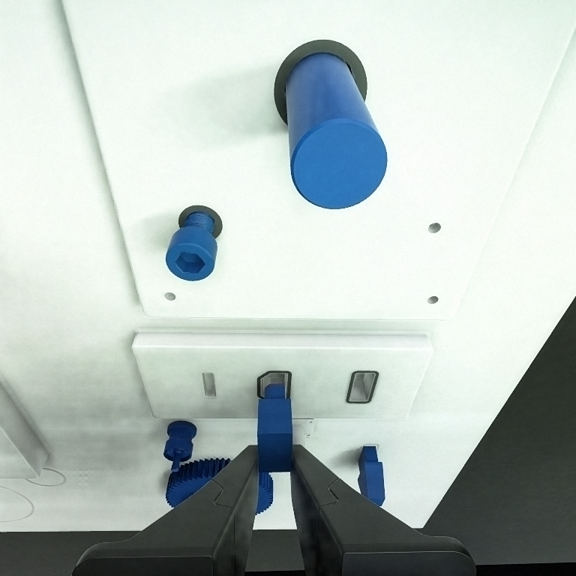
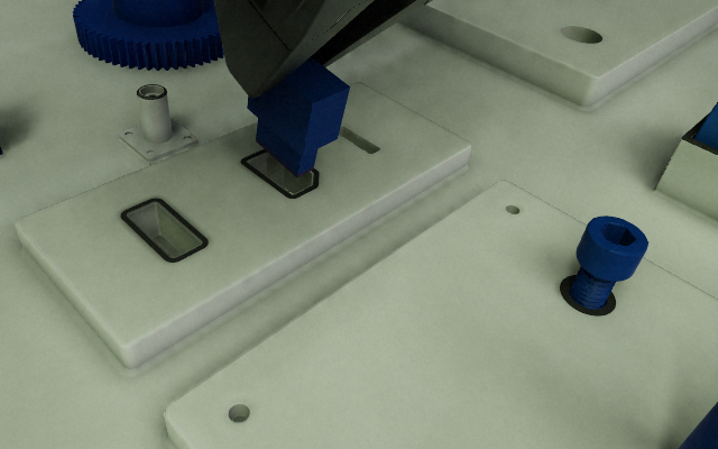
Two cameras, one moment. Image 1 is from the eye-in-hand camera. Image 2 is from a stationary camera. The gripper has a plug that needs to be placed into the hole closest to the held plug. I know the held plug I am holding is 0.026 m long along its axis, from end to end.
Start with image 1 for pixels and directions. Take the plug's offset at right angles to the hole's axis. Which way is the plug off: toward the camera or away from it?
Toward the camera, 1.7 mm.

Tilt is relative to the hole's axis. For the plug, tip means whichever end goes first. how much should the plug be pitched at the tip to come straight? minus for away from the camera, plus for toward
+10°

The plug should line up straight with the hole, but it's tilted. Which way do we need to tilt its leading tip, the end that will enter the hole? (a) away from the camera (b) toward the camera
b
